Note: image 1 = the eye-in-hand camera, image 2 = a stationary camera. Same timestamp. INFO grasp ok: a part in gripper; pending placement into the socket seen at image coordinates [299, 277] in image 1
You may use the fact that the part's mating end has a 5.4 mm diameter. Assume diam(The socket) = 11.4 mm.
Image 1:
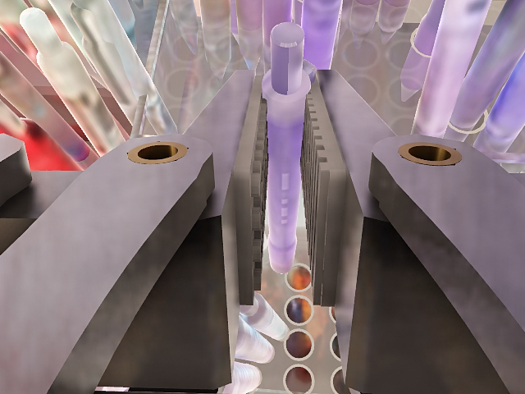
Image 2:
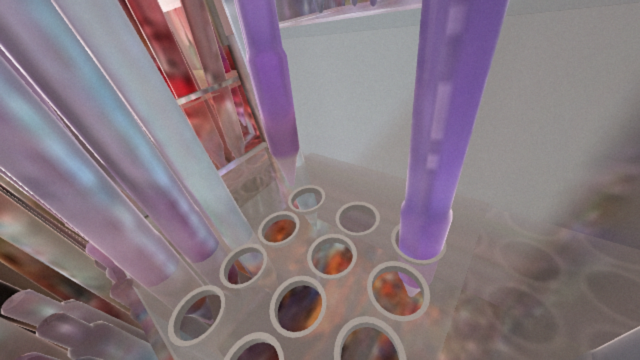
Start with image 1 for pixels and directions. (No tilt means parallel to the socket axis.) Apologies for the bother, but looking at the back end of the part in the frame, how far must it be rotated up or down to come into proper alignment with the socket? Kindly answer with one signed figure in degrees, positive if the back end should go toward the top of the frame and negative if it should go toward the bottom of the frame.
-6°
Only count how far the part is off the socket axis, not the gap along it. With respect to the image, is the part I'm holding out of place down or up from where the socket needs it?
up
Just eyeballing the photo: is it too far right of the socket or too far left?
It's too far left.
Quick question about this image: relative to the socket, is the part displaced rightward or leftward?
It's displaced leftward.
